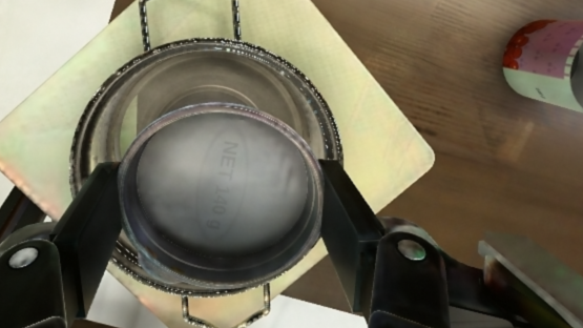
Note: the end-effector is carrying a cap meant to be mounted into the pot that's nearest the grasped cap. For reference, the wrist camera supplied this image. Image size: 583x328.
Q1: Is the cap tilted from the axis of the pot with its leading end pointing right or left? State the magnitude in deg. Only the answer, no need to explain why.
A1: Right, 5 deg
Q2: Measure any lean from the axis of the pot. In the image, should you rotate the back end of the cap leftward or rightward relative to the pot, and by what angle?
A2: Rightward, 5°
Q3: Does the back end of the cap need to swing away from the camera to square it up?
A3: No
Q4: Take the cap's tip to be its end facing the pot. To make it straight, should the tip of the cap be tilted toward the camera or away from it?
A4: The tip should be tilted 7° away from the camera.
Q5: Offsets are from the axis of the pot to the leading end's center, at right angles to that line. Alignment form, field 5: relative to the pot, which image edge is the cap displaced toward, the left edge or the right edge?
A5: Right edge
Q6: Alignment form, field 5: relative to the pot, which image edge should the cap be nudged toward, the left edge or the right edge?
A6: Left edge
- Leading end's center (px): [221, 186]
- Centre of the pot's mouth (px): [209, 173]
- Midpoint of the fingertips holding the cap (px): [220, 177]
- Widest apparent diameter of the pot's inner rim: 265 px
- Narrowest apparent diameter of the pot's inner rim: 249 px
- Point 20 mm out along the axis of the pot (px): [208, 203]
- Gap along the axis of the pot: 10.0 mm
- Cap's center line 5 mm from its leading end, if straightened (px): [222, 194]
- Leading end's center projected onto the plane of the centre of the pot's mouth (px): [220, 173]
